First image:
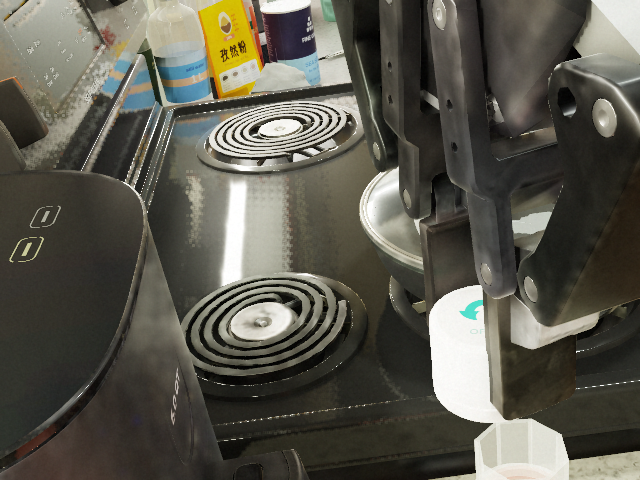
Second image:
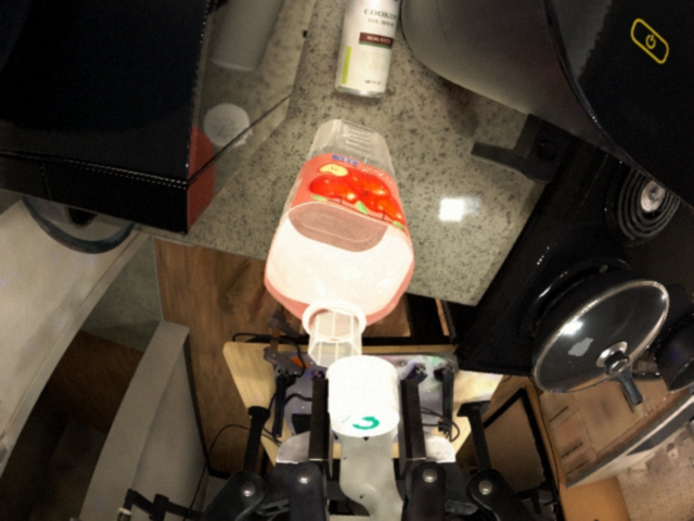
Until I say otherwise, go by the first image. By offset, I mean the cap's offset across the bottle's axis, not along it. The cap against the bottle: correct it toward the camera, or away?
toward the camera
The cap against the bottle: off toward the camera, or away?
away
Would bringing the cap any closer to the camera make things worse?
No
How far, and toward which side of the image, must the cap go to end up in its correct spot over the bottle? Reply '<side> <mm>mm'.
right 8mm
